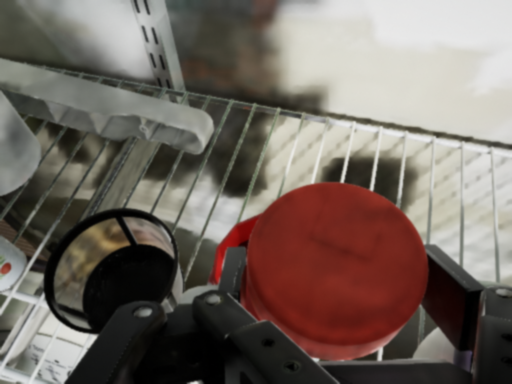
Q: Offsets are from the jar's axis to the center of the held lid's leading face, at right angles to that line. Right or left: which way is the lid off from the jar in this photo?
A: It's off to the right.
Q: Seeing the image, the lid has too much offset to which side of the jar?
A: The right
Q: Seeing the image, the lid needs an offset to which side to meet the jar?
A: The left
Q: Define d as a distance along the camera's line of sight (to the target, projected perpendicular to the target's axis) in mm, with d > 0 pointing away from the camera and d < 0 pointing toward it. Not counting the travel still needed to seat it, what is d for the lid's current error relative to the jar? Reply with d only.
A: -9.9
